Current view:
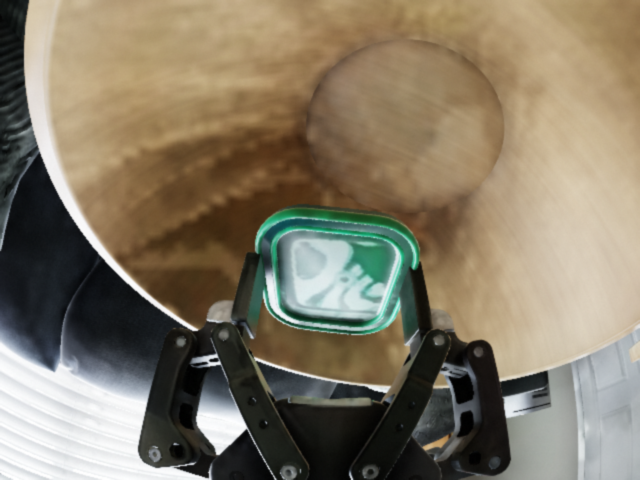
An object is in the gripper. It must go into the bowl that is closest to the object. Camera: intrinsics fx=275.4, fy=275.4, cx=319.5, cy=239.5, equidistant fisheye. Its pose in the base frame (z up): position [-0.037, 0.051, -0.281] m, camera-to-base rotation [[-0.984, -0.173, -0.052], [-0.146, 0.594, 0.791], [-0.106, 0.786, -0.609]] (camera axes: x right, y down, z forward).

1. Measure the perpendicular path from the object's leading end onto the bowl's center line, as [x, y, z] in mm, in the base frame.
[-28.5, -34.1, 0.0]

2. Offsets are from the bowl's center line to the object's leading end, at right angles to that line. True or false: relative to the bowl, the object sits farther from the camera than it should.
True

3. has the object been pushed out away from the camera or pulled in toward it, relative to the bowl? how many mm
pushed out away from the camera, 24 mm

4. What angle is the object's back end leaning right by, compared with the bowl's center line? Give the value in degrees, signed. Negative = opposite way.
1

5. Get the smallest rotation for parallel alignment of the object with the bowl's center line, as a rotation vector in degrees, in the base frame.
[-11, -2, 0]

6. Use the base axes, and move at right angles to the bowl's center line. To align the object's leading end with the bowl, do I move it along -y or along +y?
-y

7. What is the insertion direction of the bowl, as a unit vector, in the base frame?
[0.00, 0.00, -1.00]

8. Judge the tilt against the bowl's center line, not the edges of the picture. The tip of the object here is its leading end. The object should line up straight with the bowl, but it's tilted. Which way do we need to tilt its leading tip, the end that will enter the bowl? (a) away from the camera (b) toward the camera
b

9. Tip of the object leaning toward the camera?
No
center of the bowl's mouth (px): [406, 225]
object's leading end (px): [334, 275]
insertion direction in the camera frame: [0.11, -0.79, 0.61]
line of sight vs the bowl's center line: 49°
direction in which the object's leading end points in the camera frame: [0.11, -0.65, 0.75]
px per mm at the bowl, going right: 2.0
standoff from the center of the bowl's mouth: 14 mm
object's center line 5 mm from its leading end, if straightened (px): [333, 283]
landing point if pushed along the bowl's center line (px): [336, 254]
